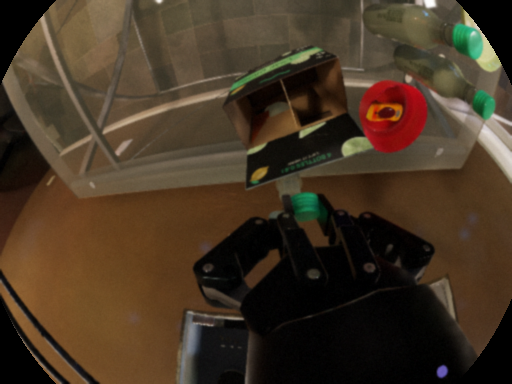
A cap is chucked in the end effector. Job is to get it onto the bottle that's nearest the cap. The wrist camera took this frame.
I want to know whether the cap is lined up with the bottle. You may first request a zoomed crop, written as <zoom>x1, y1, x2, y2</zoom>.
<zoom>260, 140, 360, 240</zoom>
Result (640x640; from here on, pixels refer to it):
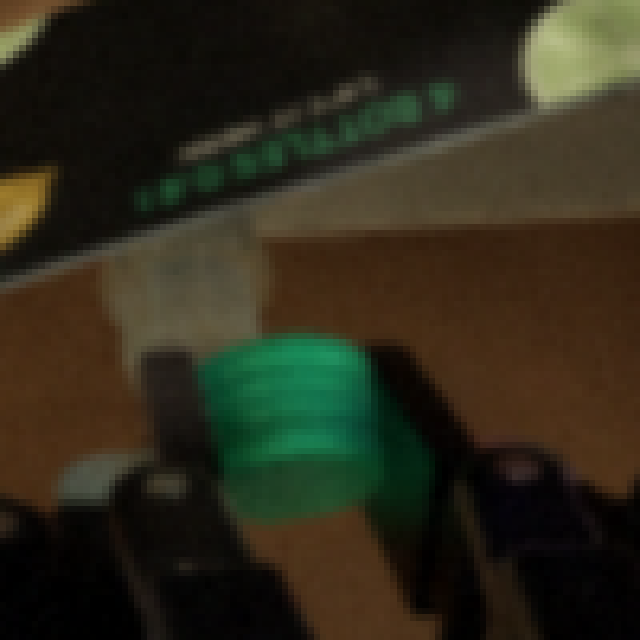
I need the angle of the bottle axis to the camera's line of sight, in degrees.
51 degrees
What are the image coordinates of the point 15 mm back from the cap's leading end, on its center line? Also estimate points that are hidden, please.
[290, 479]
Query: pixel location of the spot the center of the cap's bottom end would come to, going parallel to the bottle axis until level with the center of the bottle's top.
[274, 353]
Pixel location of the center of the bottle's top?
[196, 367]
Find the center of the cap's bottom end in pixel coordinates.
[278, 376]
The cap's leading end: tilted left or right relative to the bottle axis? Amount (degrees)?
right, 1 degree
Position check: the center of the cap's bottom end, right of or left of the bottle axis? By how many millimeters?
right, 11.0 mm
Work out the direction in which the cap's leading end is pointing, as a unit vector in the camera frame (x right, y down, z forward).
[0.00, -0.88, 0.48]
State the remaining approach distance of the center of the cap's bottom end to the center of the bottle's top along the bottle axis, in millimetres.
4.1 mm
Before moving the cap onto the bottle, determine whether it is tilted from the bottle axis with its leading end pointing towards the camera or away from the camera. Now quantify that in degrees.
towards, 12 degrees
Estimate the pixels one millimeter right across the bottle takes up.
7.2
